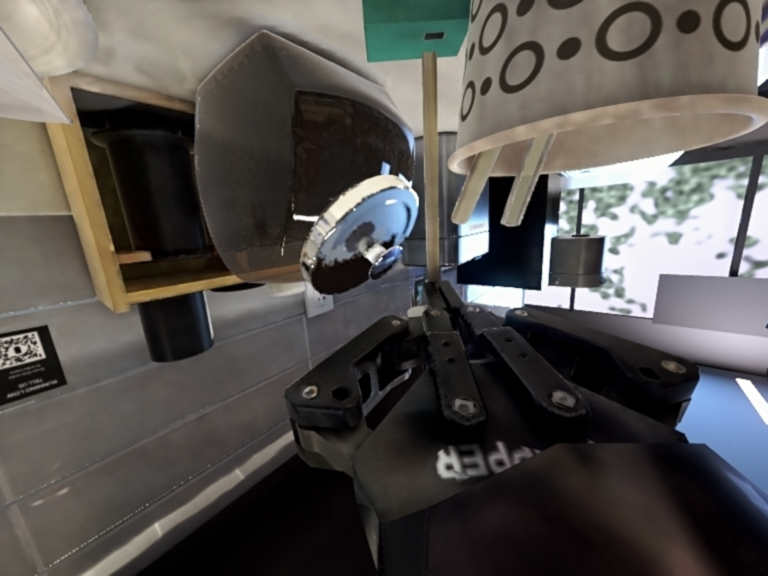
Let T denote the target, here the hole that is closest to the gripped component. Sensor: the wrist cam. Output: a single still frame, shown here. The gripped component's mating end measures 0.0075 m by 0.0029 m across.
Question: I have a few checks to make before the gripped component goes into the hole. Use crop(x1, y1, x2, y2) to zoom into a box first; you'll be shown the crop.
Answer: crop(390, 10, 490, 110)
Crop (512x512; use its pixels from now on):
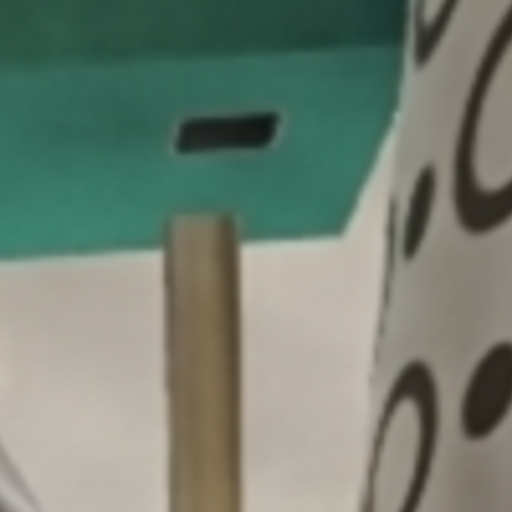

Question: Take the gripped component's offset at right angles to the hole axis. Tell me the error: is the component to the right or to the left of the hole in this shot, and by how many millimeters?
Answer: To the left, 2.7 millimeters

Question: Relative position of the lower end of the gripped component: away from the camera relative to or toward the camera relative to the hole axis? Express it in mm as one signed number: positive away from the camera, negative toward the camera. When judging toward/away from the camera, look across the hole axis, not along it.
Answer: -3.2

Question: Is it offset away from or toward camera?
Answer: Toward

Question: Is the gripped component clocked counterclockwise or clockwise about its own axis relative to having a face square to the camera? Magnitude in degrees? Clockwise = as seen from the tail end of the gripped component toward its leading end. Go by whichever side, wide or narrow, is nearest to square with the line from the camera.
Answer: 12° clockwise

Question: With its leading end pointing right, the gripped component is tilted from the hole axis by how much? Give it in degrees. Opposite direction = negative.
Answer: 0
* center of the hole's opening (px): (226, 133)
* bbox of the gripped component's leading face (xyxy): [162, 212, 241, 232]
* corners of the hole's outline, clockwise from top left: (181, 119), (282, 112), (270, 146), (173, 153)
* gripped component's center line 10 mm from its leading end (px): (203, 337)
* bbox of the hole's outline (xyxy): [173, 112, 282, 153]
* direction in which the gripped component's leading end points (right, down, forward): [-0.06, -0.97, -0.22]
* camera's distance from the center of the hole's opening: 19.5 cm

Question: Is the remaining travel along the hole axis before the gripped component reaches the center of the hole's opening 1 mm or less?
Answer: no
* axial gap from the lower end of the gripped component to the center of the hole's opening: 8.8 mm
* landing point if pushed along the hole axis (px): (199, 118)
